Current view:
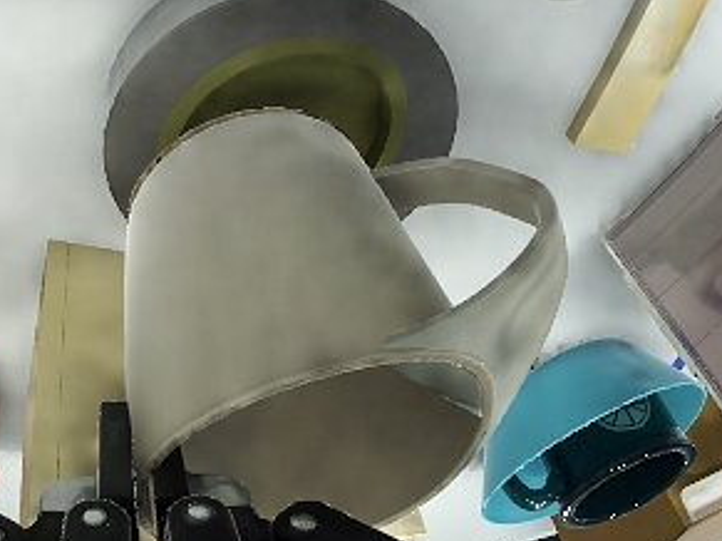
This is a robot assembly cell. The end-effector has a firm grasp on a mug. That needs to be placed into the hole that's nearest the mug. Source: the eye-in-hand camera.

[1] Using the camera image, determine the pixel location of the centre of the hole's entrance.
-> [288, 153]
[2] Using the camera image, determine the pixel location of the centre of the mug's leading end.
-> [248, 212]
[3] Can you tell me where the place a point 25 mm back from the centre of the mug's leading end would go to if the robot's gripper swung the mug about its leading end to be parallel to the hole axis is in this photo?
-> [261, 266]
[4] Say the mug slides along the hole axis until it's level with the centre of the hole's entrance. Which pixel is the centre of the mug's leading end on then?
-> [236, 158]
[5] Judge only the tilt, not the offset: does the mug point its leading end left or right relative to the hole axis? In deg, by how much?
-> 1.3 degrees left
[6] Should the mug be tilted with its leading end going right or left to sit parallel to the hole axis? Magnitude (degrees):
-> 1.3 degrees right
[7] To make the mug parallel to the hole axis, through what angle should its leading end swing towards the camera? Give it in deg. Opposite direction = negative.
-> +3.5
